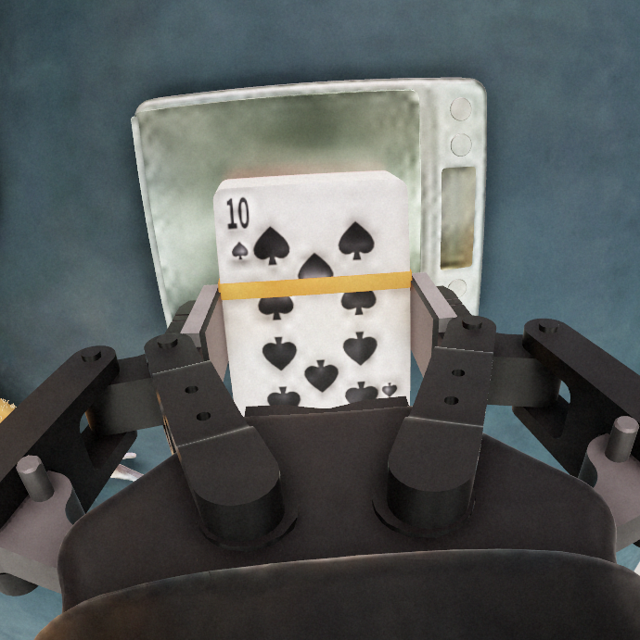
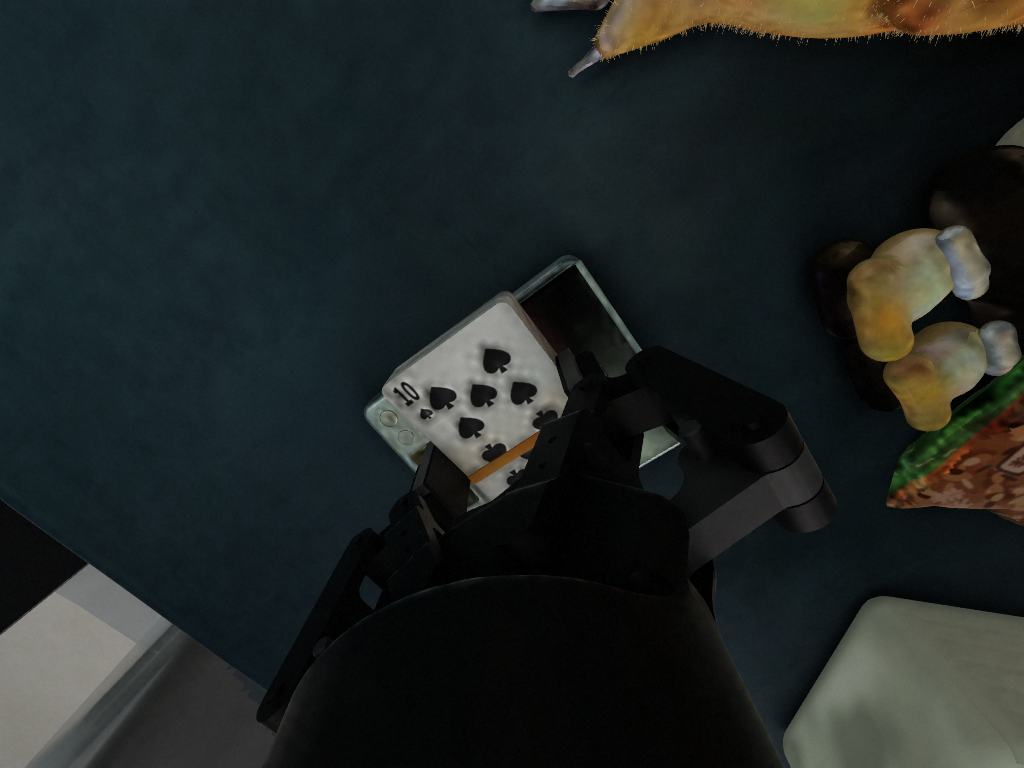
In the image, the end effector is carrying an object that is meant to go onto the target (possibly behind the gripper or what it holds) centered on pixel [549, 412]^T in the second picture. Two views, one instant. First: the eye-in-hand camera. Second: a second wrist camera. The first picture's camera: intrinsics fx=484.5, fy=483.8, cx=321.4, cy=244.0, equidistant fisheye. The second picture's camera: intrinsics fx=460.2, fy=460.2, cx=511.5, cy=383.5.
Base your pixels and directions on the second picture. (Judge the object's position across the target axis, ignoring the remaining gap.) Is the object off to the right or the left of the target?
It's off to the left.

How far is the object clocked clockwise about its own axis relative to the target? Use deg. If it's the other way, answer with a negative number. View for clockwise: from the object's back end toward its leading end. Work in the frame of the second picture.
1

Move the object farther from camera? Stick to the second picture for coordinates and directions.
Yes

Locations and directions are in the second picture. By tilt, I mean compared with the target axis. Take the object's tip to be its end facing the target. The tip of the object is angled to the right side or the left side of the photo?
It is angled to the left side.

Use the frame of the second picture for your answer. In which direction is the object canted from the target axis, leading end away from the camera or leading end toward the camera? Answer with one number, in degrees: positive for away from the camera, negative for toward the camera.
-9

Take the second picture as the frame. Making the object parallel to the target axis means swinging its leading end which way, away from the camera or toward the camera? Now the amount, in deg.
away, 9°

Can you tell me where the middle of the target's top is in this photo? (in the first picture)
[285, 236]

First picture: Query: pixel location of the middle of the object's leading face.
[313, 302]

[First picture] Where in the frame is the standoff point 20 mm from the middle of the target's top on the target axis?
[284, 257]

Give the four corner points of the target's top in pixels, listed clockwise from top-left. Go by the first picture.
[131, 114], [420, 91], [418, 341], [175, 359]

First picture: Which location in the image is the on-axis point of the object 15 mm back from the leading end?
[314, 315]

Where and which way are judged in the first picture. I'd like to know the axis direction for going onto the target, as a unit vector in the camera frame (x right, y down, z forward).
[-0.06, -0.34, 0.94]

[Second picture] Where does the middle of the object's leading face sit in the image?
[511, 405]

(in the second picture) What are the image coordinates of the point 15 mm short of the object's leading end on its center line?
[514, 424]

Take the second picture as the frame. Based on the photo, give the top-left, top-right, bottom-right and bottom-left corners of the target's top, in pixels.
[401, 391], [579, 260], [695, 432], [525, 532]

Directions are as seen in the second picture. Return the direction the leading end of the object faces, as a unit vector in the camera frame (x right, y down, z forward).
[-0.09, -0.48, 0.87]

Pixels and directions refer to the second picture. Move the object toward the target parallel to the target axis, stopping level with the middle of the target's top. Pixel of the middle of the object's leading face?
[512, 391]

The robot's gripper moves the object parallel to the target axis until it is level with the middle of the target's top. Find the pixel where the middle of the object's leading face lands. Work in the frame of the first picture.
[311, 282]
